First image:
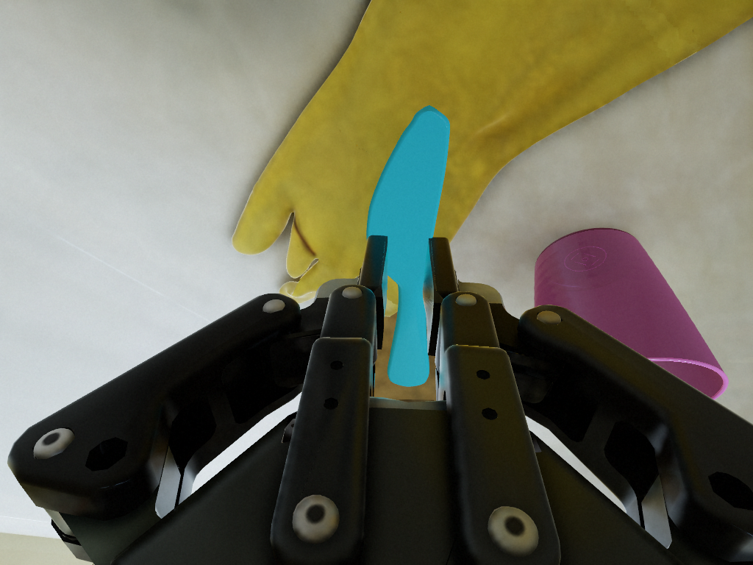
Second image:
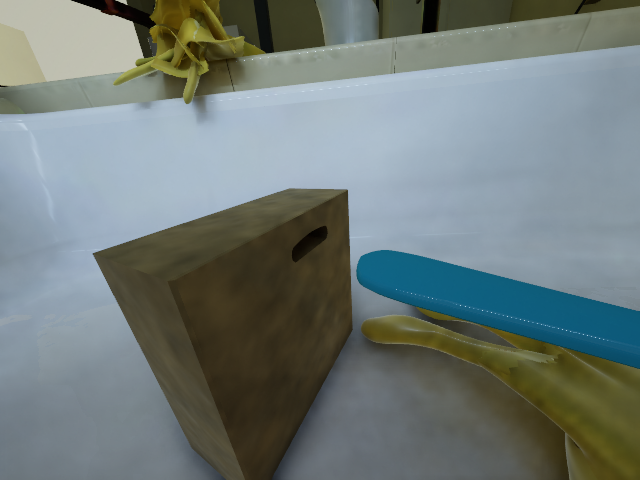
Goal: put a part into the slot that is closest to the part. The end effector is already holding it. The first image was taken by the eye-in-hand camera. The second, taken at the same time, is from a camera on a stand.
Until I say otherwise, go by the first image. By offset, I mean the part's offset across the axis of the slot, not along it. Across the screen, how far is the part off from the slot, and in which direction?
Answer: 1.2 mm to the left
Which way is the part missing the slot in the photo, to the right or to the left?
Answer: It's missing it to the left.
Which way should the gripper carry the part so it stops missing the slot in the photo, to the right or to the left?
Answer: It should carry it to the right.
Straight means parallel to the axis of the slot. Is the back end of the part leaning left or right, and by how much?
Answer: Right, 8°
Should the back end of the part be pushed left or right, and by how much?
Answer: Left, 8°
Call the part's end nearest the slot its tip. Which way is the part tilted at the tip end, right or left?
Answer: Left
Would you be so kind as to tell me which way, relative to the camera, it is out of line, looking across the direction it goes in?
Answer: Away from the camera
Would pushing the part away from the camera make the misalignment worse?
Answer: Yes
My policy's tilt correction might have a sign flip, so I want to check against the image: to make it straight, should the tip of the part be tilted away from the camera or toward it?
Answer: The tip should be tilted toward the camera.
